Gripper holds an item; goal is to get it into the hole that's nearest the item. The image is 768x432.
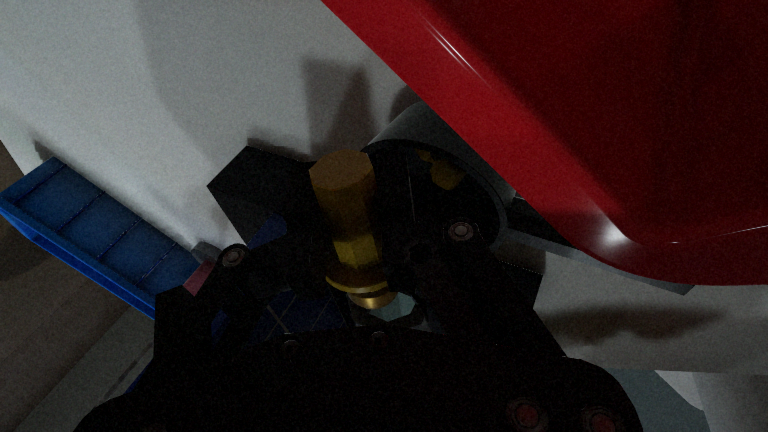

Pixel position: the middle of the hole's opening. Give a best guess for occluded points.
[389, 291]

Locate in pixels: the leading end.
[375, 290]

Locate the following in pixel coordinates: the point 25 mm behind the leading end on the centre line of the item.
[361, 241]

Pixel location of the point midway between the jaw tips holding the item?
[354, 186]

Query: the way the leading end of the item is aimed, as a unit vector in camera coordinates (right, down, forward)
[0.15, 0.70, 0.70]

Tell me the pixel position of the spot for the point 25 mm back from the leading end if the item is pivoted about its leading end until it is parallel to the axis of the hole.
[363, 248]

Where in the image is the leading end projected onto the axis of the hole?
[388, 286]

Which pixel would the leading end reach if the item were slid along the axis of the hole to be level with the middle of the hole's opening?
[377, 295]

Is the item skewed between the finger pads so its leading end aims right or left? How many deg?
0 deg

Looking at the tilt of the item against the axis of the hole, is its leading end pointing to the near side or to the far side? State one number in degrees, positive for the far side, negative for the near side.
-6

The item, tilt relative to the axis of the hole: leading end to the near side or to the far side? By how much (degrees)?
6 deg to the near side
